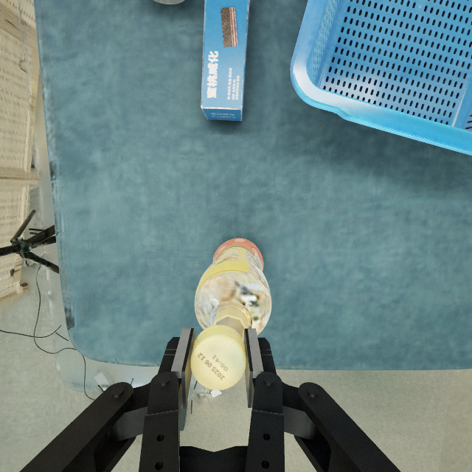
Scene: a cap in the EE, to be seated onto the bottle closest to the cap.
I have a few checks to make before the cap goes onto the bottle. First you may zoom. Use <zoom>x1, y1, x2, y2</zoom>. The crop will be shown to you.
<zoom>150, 250, 280, 380</zoom>
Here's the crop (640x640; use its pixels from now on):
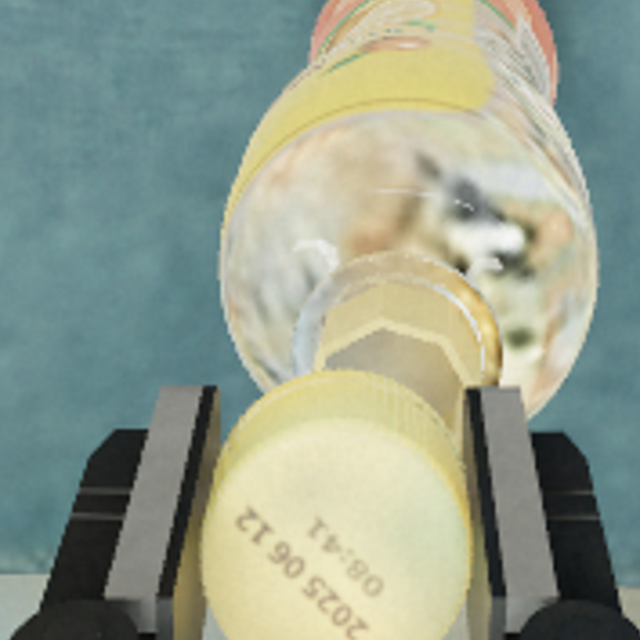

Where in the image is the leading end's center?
(340, 496)

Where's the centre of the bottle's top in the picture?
(390, 403)

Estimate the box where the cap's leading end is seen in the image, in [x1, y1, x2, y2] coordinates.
[212, 368, 467, 623]

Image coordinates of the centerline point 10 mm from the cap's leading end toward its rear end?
(338, 532)

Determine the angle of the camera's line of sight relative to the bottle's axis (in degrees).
28

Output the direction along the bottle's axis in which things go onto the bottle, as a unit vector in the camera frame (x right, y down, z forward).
[0.04, -0.15, 0.99]

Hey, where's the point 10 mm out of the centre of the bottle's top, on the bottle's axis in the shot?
(385, 440)

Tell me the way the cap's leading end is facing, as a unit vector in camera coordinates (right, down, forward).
[-0.03, -0.01, 1.00]

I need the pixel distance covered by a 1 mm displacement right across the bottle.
7.1

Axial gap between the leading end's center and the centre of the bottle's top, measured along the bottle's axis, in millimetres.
28.0 mm

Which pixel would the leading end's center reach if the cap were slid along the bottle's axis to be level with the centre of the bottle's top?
(360, 386)

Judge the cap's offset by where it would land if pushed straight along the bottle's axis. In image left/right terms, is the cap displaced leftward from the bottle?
Yes

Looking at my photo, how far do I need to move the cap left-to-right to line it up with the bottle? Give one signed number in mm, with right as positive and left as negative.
+4.6 mm

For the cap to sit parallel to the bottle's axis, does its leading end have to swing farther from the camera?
No

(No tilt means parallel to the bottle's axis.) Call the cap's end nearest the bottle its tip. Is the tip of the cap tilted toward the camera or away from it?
away

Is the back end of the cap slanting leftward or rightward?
It slants rightward.

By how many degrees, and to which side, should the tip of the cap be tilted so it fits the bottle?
3° to the right

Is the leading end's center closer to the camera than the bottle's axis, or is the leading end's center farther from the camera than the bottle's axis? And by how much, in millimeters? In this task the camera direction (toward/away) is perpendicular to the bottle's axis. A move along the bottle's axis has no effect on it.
1.9 mm closer

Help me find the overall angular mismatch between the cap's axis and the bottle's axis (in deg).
9

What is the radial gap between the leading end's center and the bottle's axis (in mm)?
5.0
